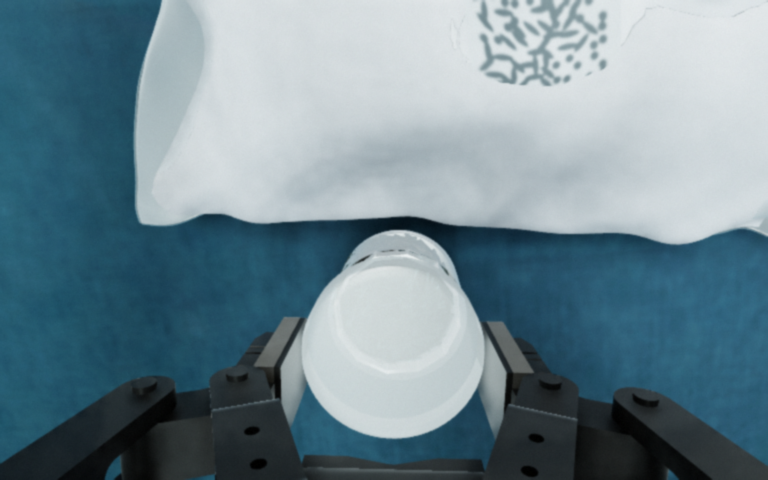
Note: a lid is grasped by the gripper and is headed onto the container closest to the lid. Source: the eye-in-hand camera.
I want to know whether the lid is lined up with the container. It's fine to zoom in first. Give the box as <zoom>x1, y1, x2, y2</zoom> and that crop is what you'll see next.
<zoom>200, 140, 540, 480</zoom>
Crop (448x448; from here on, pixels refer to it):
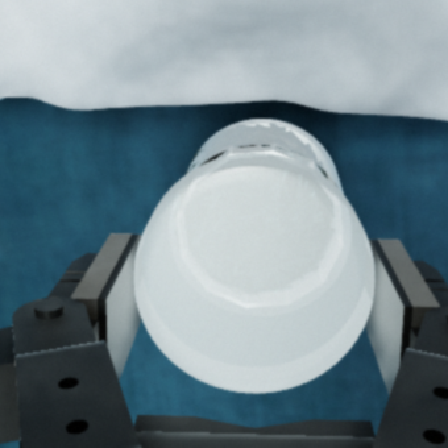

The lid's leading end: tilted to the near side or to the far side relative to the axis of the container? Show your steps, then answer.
If it were straight, the lid would be seen about 25° from end-on
It's seen about 21° from end-on
Its back end leans 25 - 21 = 4° to the near side, so its leading end points to the far side
Answer: far side

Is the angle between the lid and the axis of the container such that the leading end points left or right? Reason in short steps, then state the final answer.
Leading end at (254, 263)
10 mm back along its center line: (254, 279)
If it were straight, that would be at (252, 282)
The difference has a component of 1.3 px right
At about 4.46 px/mm, that's 1.3 / 4.46 = 0.3 mm
Its back end leans asin(0.3 / 10) = 2° that way, so its leading end points left
Answer: left

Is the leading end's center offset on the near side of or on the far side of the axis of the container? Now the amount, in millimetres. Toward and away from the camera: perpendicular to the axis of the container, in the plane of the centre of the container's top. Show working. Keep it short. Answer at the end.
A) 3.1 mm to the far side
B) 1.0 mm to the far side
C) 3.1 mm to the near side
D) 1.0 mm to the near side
Leading end at (254, 263), container at (259, 231)
Gap along the axis ≈ 27.9 mm
Pushed straight on, it lands at (257, 221)
Its miss has a component of 10.2 px to the near side
Scale that way ≈ 3.34 px/mm
Offset = 10.2 / 3.34 = 3.1 mm
Answer: C

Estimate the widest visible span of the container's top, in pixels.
167 px

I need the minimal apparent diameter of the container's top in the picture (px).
153 px

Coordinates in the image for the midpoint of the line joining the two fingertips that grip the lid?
(253, 280)

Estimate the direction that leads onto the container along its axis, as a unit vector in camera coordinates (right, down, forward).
[0.06, -0.23, 0.97]

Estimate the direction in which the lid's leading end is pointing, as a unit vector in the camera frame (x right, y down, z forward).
[0.02, -0.17, 0.98]

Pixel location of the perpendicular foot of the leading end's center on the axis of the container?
(256, 275)
